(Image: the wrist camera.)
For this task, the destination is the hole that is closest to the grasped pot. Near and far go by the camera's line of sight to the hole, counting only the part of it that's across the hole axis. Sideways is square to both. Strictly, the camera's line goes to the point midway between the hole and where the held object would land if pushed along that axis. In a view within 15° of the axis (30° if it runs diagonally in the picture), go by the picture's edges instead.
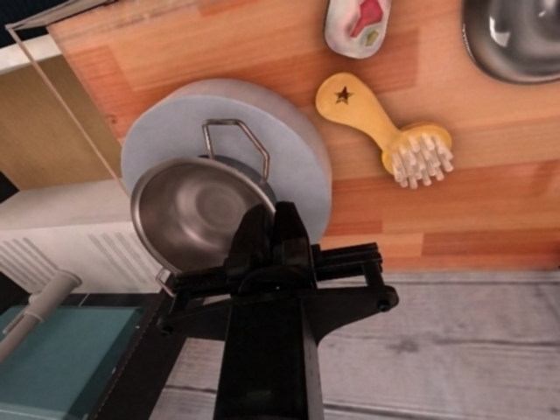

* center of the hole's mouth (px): (224, 203)
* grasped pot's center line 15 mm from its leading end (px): (213, 219)
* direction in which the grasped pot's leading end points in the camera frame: [0.17, -0.50, 0.85]
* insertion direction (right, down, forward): [0.16, -0.63, 0.76]
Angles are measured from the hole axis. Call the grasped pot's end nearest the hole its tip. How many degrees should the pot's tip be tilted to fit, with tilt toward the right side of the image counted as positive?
-5°
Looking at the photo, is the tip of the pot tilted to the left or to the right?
To the right.
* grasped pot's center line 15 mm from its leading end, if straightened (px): (214, 222)
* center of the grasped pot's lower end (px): (221, 208)
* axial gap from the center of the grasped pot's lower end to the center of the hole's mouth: 6.0 mm
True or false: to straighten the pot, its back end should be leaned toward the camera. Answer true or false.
false
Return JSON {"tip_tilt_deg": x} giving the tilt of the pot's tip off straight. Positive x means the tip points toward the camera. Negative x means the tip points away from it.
{"tip_tilt_deg": -8}
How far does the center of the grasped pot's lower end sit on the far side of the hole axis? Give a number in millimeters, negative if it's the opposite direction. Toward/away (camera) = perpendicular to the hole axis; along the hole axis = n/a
-0.7
